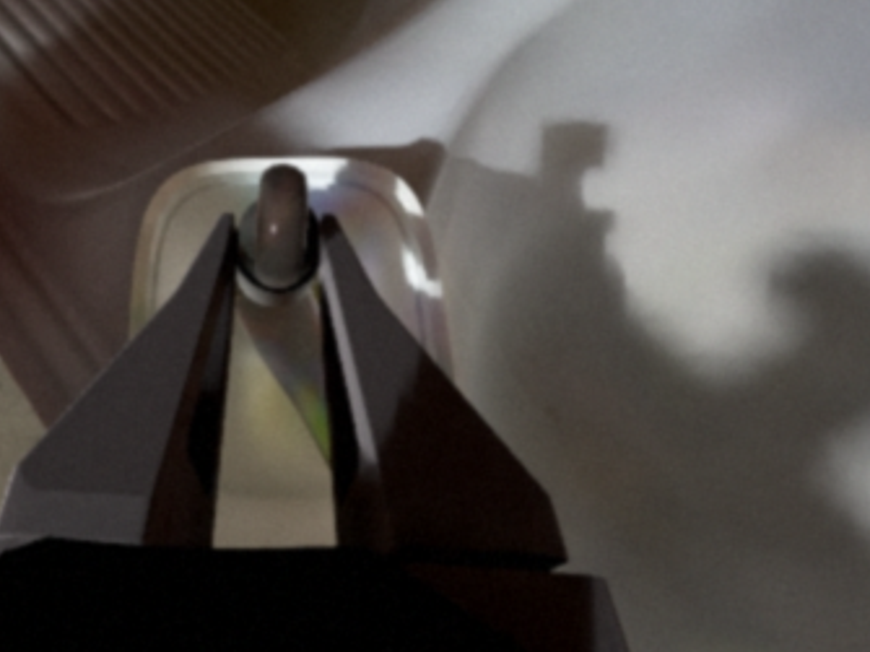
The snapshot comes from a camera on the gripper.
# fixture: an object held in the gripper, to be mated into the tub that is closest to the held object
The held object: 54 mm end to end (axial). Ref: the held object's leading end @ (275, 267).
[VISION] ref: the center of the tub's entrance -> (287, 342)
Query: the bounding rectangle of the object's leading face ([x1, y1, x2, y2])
[235, 228, 316, 308]

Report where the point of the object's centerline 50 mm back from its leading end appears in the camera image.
(282, 207)

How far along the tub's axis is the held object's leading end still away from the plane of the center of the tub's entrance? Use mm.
Unclear from nearly end-on: roughly 0 to 10 mm. A side view would help.

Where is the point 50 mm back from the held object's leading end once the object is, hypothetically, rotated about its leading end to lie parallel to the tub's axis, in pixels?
(283, 203)

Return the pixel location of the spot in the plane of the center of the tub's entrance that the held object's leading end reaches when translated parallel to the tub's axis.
(275, 269)

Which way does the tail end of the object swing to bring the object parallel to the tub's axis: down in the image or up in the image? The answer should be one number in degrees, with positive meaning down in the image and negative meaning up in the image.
-1

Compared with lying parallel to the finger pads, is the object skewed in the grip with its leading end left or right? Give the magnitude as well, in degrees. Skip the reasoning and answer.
left, 2°

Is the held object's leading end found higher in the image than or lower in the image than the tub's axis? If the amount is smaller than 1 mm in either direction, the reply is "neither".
higher

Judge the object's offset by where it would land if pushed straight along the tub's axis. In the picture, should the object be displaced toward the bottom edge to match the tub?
Yes

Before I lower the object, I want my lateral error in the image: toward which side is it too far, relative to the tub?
The left.

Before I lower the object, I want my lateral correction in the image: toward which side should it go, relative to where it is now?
The right.
